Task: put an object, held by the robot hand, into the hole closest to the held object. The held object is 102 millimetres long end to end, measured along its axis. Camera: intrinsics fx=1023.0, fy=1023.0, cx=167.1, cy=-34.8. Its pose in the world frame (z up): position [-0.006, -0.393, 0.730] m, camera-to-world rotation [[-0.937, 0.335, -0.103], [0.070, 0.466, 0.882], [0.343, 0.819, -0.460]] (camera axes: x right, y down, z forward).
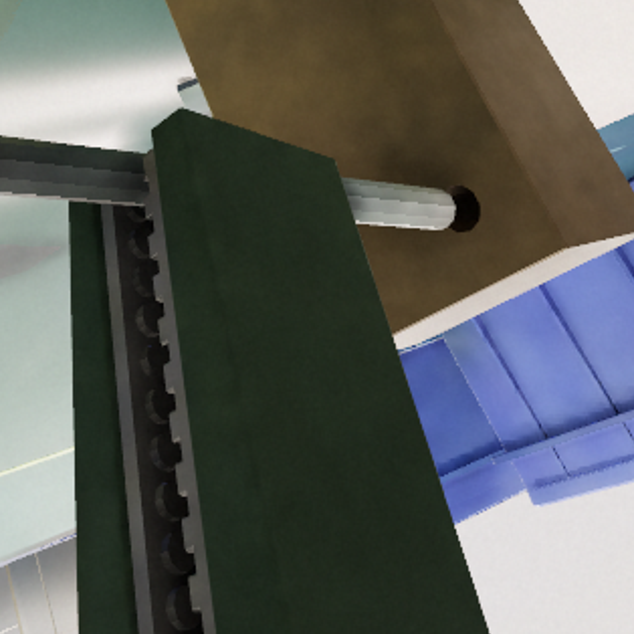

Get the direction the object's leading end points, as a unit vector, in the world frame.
[-0.69, 0.71, 0.13]
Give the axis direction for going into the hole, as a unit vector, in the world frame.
[-0.72, 0.70, 0.00]
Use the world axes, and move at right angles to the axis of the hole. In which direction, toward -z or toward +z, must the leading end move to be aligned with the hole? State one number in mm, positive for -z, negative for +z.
-1
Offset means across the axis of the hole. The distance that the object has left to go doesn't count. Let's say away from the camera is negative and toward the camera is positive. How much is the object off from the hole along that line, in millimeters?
-2 mm
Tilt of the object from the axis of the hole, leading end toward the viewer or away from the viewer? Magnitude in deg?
toward, 1 degree
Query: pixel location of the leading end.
(442, 209)
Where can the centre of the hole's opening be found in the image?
(459, 208)
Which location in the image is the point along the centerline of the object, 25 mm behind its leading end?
(327, 198)
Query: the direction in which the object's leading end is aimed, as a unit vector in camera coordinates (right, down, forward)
[0.74, 0.21, 0.64]
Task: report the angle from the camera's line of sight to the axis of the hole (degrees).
31 degrees
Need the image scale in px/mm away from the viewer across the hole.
6.4
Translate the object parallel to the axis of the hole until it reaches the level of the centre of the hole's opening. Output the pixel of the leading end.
(445, 209)
